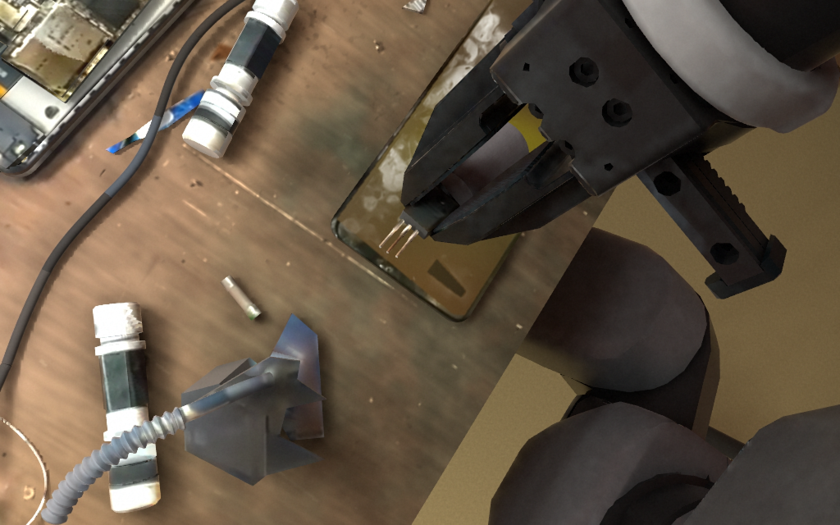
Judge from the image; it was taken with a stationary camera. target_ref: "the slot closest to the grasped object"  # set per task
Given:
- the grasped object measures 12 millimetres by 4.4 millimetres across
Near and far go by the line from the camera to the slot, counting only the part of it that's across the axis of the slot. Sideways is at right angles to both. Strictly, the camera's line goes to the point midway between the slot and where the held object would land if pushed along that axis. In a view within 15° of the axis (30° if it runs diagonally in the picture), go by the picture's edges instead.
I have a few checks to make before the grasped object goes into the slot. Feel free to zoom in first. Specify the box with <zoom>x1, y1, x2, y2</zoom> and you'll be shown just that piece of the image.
<zoom>380, 150, 520, 290</zoom>
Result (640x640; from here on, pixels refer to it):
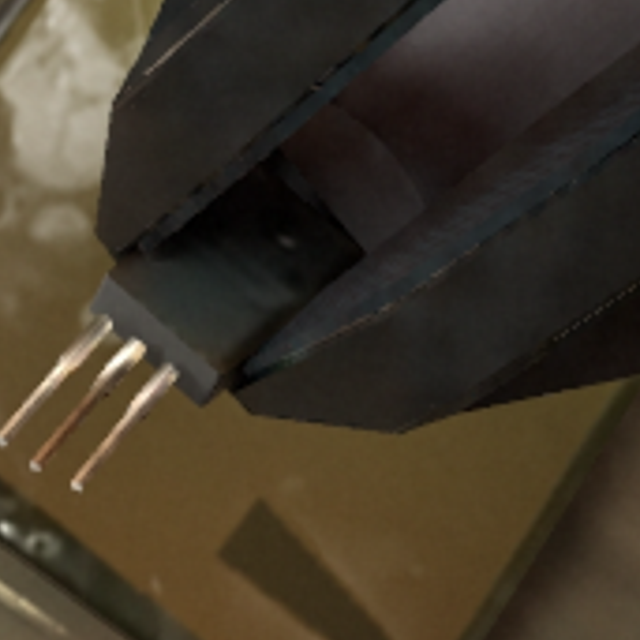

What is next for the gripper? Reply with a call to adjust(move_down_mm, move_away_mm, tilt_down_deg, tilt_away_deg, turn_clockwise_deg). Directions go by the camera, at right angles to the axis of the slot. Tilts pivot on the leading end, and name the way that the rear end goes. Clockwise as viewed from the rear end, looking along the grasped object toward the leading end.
adjust(0.2, -0.2, 0, 0, 15)

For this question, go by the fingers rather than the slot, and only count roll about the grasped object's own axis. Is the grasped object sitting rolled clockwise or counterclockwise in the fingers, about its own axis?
counterclockwise

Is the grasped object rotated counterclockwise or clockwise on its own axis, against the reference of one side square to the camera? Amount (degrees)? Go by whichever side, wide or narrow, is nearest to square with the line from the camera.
10.1° counterclockwise
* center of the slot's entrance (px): (307, 218)
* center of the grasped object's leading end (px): (299, 221)
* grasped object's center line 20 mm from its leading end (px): (136, 371)
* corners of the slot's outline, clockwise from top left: (234, 165), (270, 137), (381, 271), (343, 297)
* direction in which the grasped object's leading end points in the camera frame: [0.58, -0.57, 0.57]

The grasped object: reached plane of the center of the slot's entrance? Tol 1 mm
yes
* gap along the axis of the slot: 0.7 mm
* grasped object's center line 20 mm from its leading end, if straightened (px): (138, 372)
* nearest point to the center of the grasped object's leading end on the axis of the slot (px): (302, 223)
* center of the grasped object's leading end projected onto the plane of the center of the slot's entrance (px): (304, 216)
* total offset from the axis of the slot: 0.3 mm
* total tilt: 0.4°
